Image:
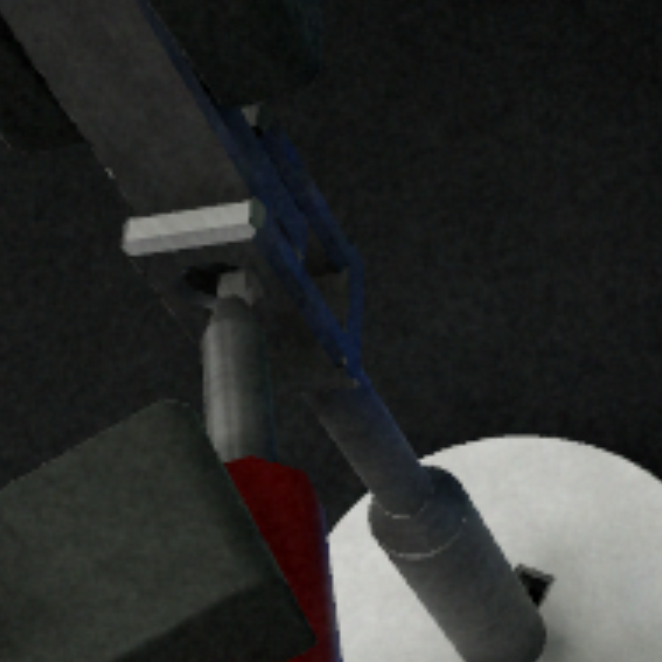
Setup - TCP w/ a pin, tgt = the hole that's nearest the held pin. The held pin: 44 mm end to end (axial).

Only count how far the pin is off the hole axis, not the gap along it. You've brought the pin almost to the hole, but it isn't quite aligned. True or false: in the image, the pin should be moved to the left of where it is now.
True
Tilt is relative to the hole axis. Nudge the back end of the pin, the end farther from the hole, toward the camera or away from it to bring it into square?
Away from it
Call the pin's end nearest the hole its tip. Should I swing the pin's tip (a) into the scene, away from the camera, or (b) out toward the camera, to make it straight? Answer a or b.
b
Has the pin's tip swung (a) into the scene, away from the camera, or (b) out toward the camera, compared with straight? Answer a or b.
a
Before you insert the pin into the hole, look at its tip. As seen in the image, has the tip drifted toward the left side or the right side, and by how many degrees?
The left side, 6 degrees
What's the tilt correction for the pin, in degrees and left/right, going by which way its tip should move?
6° right
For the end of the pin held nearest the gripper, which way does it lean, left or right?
right
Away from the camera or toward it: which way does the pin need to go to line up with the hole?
away
